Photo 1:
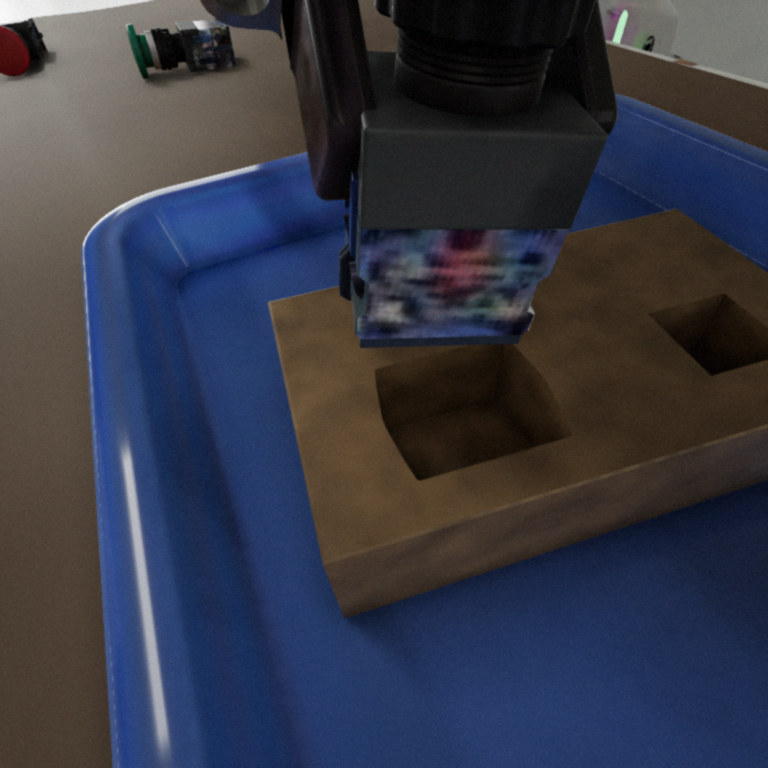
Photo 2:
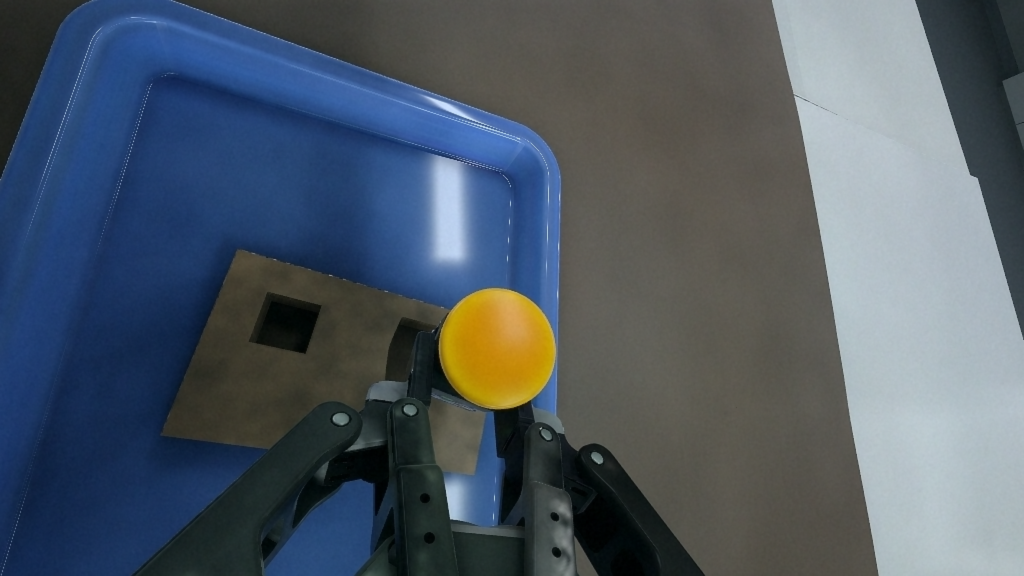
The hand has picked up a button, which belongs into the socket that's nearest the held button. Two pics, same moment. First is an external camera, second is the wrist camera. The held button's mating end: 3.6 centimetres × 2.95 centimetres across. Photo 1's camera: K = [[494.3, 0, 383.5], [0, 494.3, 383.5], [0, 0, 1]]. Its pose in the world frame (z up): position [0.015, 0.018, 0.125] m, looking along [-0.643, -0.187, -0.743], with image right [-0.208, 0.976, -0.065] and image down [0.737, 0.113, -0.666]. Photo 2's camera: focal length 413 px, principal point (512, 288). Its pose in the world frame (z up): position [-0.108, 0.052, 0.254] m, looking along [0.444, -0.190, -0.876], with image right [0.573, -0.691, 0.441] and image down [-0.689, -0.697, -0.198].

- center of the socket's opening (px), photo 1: (466, 400)
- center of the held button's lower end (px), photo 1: (428, 297)
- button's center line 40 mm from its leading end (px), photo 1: (468, 76)
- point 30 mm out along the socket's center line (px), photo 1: (475, 298)
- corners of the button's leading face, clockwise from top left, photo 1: (338, 257), (493, 256), (530, 343), (347, 349)
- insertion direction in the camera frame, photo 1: [0.07, 0.67, 0.74]
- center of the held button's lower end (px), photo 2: (451, 371)
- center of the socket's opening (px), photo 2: (426, 355)
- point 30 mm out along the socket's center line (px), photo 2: (443, 352)
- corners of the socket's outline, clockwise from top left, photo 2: (397, 315), (468, 334), (455, 395), (380, 380)
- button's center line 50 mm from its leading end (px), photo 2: (479, 357)
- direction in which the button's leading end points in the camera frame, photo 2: [-0.33, 0.29, 0.90]
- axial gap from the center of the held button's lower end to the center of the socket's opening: 26.7 mm
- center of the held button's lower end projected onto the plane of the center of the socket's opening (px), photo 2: (435, 372)
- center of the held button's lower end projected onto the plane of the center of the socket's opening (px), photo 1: (428, 385)
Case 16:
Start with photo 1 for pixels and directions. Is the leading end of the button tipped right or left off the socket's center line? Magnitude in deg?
left, 8°
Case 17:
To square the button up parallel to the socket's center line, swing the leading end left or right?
right
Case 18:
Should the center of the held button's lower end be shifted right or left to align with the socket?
right
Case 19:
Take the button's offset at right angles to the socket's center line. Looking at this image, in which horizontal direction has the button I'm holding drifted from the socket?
To the left.
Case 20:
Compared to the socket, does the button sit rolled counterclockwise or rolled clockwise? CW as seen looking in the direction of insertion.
clockwise
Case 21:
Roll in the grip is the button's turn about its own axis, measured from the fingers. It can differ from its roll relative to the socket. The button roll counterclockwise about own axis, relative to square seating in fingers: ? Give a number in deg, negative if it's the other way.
-10
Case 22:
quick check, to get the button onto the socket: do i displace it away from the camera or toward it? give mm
toward the camera, 4.2 mm
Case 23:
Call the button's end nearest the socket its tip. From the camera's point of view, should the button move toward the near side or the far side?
Toward the near side.
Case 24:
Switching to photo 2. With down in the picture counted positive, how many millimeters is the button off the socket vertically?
9.3 mm
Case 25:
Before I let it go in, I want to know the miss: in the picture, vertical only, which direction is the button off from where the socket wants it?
Down
